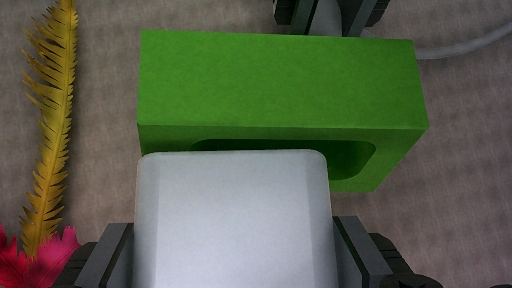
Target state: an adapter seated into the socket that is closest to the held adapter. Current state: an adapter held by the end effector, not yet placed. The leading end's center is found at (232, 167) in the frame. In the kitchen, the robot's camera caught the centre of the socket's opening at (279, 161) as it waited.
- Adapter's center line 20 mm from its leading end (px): (234, 236)
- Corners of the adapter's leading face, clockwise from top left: (134, 149), (328, 145), (315, 183), (148, 187)
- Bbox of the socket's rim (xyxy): [188, 138, 382, 180]
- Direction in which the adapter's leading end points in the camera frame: [-0.04, -0.90, 0.43]
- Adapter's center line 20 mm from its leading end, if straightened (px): (234, 236)
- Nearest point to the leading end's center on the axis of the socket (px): (280, 170)

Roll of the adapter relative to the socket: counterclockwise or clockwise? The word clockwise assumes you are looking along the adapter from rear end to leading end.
Counterclockwise

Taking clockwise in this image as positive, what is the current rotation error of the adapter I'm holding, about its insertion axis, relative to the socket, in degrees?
-4.9°

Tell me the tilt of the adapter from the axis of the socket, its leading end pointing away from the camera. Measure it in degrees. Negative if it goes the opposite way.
-0.4

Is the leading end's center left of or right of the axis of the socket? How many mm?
14 mm left

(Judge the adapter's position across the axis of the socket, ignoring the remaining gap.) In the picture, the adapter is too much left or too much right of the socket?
Too much left

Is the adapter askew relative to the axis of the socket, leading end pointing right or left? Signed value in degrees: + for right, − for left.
0.3

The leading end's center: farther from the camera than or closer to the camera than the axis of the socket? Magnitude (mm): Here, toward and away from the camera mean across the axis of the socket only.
4 mm closer

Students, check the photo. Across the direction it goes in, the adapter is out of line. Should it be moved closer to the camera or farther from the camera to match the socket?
Farther
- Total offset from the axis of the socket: 14 mm
